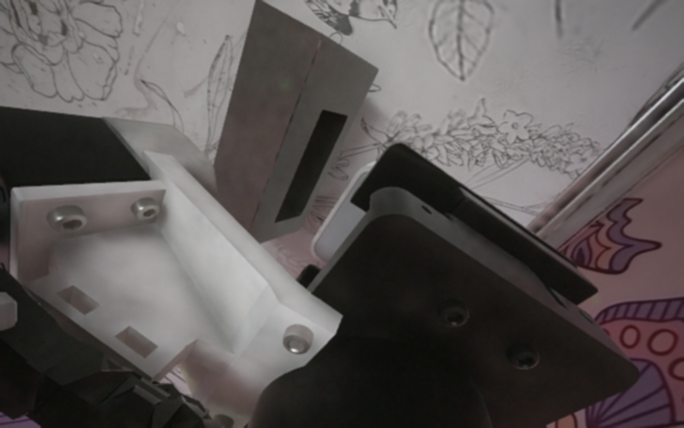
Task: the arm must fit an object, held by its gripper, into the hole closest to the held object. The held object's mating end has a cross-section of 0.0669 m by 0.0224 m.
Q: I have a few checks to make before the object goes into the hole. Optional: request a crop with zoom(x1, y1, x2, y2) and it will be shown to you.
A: zoom(210, 50, 450, 290)
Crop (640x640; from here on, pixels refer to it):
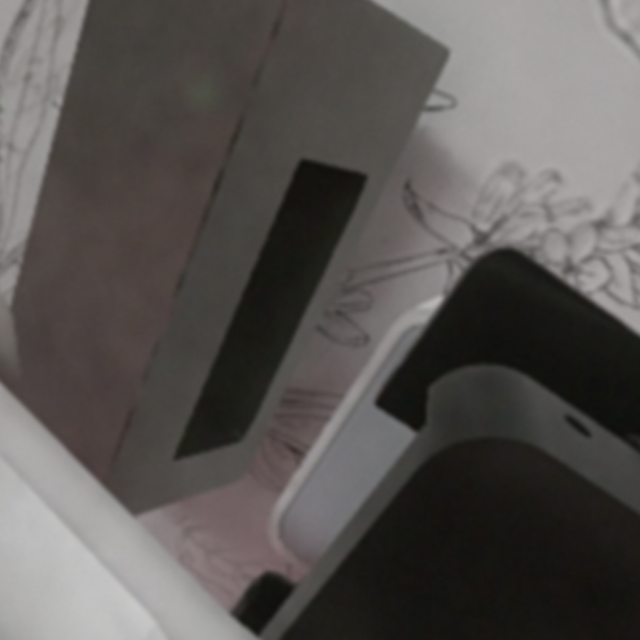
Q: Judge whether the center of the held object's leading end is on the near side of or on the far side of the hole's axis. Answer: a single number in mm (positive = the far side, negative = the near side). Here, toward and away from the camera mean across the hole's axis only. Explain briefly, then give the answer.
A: Leading end at (344, 411), hole at (267, 323)
Gap along the axis ≈ 18.0 mm
Pushed straight in, it lands at (288, 364)
Its miss has a component of 42.4 px to the far side
Scale that way ≈ 2.29 px/mm
Offset = 42.4 / 2.29 = 18.5 mm
=> 18.5
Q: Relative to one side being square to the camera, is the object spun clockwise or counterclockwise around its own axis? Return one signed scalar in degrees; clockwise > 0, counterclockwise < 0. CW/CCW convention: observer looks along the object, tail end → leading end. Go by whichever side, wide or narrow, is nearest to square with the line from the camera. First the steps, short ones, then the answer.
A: Across its leading end, its midline runs from (282, 507) to (419, 298)
Square to the camera, that would run from (261, 520) to (429, 302)
So it's rolled about 26° counterclockwise
=> -26
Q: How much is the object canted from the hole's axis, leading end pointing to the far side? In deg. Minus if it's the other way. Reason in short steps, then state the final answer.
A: If it were straight, the object would be seen about 68° from end-on
It's seen about 81° from end-on
Its tail end leans 81 - 68 = 13° to the far side, so its leading end points to the near side
=> -13
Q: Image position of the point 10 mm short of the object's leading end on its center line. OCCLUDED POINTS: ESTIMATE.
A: (380, 439)
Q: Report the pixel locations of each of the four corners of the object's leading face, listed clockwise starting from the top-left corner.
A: (403, 305), (434, 292), (301, 490), (260, 525)
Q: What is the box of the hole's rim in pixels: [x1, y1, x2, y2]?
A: [171, 157, 371, 461]
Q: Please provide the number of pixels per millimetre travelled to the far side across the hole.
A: 2.6
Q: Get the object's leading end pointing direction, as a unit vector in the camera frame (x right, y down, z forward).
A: [-0.78, -0.61, 0.12]
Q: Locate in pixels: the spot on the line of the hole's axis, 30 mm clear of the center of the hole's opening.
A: (374, 411)
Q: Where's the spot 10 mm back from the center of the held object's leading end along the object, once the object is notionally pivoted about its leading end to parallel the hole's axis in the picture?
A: (378, 439)
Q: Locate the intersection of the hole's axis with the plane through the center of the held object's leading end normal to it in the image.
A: (329, 375)
